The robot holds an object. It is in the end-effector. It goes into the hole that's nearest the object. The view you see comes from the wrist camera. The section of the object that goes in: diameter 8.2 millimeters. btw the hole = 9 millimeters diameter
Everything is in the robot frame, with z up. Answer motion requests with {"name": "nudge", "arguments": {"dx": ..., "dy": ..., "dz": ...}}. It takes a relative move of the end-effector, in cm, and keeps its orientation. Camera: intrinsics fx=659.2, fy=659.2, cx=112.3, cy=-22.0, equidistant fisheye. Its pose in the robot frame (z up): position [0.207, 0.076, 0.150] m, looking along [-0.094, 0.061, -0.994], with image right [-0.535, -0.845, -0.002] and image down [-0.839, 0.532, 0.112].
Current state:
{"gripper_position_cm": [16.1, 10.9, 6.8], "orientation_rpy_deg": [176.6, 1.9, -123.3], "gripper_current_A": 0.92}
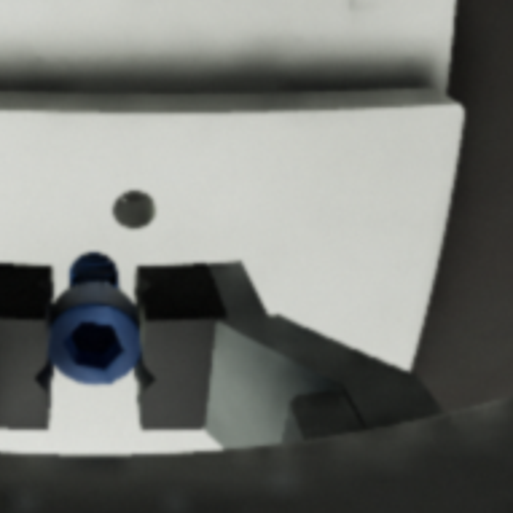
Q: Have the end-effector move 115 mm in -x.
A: {"name": "nudge", "arguments": {"dx": -11.5, "dy": 0.0, "dz": 0.0}}
